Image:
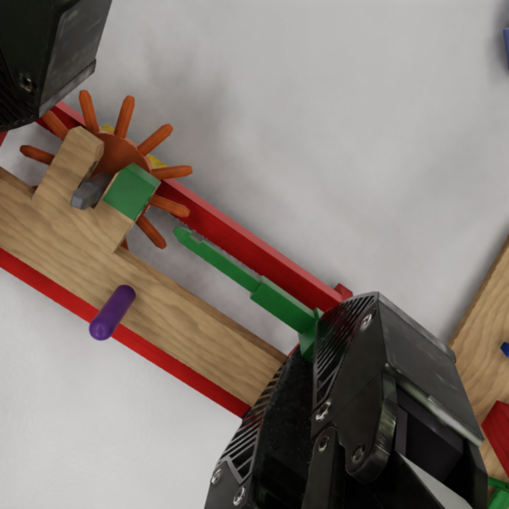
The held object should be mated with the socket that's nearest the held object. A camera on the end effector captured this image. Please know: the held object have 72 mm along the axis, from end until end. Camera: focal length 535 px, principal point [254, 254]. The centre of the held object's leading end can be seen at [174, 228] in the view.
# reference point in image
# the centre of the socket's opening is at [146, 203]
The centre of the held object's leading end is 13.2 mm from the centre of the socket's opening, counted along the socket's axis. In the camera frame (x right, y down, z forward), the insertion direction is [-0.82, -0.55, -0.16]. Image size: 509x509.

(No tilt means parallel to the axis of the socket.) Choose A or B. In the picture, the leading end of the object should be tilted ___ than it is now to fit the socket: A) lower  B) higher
A

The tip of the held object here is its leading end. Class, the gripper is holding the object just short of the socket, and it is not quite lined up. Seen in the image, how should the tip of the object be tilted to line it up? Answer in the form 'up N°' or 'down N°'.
down 2°

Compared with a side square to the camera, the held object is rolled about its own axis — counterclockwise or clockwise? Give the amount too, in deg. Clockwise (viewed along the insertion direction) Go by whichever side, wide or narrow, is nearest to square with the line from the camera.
Hard to tell from this view: somewhere between 13° clockwise and 20° counterclockwise. I'd look again from closer, or from another side.

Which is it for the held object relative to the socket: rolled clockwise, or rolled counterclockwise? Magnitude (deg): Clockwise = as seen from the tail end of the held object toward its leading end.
Unclear from this view: probably between 19° clockwise and 14° counterclockwise. I'd look again from closer, or from another side.

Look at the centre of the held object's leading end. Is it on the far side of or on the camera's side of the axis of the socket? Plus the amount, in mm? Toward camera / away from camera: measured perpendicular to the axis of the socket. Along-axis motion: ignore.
Can't tell exactly from this view: probably between 13.0 mm to the camera's side and 14.0 mm to the far side. A closer look or another angle would help.

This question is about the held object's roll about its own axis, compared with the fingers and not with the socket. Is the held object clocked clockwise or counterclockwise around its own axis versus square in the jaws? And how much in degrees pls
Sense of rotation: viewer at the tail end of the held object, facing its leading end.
Hard to tell from this view: probably between 24° clockwise and 10° counterclockwise. A closer look or another angle would help.

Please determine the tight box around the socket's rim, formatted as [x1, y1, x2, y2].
[139, 195, 152, 212]

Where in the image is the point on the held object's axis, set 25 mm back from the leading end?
[231, 269]

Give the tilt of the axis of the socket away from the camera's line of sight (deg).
87

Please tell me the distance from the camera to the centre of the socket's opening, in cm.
19.5 cm

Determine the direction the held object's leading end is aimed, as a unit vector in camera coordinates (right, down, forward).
[-0.80, -0.58, -0.15]

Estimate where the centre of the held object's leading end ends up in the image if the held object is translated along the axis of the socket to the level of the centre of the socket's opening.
[142, 207]
